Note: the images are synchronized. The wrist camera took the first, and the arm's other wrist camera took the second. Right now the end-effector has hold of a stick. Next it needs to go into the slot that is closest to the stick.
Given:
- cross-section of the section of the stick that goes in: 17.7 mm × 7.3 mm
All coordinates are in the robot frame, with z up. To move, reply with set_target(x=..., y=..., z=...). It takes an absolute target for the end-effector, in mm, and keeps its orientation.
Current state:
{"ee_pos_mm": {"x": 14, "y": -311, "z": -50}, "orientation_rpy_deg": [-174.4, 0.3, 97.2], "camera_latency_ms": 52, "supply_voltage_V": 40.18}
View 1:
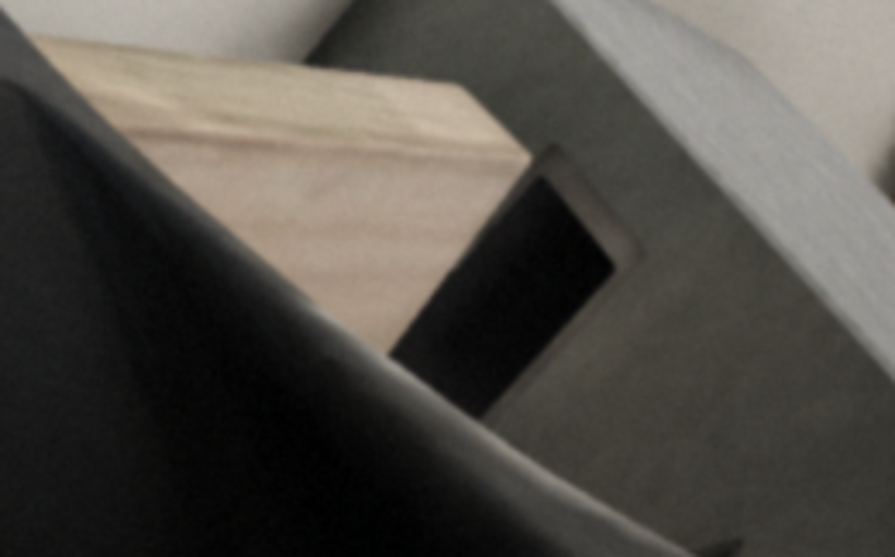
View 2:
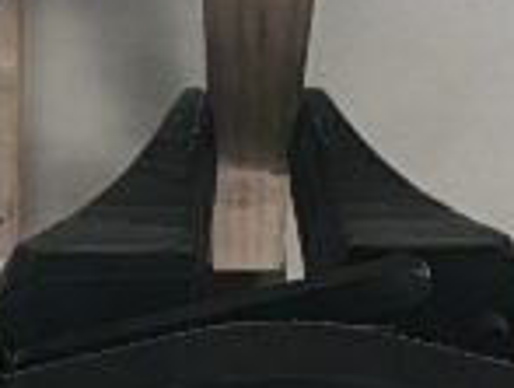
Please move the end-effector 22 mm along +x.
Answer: set_target(x=36, y=-311, z=-50)
